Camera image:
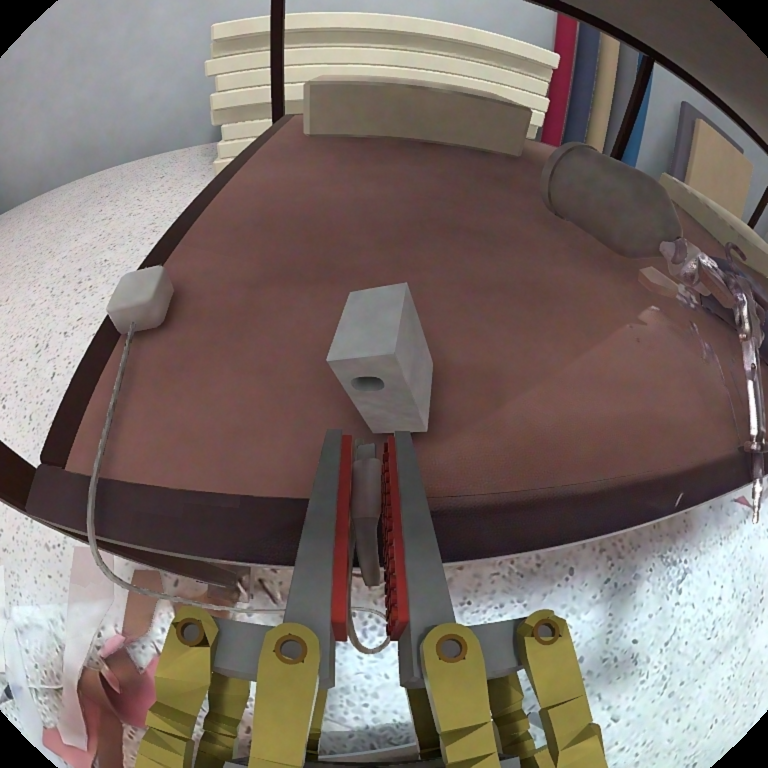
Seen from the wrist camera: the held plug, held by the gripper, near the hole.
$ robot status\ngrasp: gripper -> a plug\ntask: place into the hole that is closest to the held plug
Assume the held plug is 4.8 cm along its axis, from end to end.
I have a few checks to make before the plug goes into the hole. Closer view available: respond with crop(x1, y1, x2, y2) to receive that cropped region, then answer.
crop(290, 310, 550, 570)
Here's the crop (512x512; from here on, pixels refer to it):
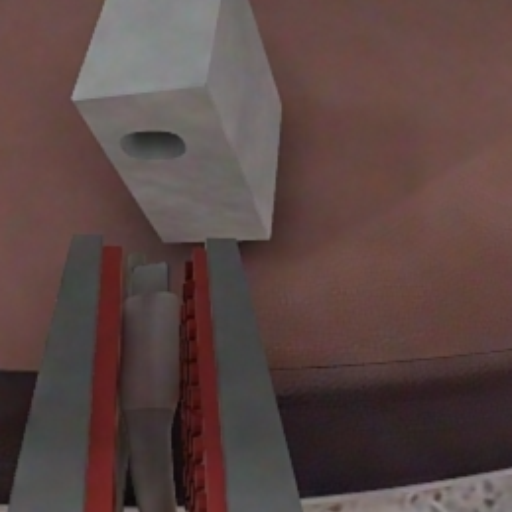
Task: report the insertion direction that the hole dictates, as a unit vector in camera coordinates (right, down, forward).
[0.15, -0.79, 0.60]
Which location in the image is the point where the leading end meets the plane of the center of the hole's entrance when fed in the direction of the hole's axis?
[172, 159]
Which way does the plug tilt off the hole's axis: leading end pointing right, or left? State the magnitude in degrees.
left, 10°
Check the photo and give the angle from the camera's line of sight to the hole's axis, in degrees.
54°
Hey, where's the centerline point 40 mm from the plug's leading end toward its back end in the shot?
[153, 493]
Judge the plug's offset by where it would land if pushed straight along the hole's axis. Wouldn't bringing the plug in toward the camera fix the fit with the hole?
Yes
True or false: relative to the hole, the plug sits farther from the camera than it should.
True
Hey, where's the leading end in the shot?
[151, 265]
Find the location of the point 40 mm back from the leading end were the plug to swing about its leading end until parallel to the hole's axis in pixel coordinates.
[106, 489]
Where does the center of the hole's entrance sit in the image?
[152, 145]
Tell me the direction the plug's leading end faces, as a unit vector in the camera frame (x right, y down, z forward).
[-0.03, -0.80, 0.60]
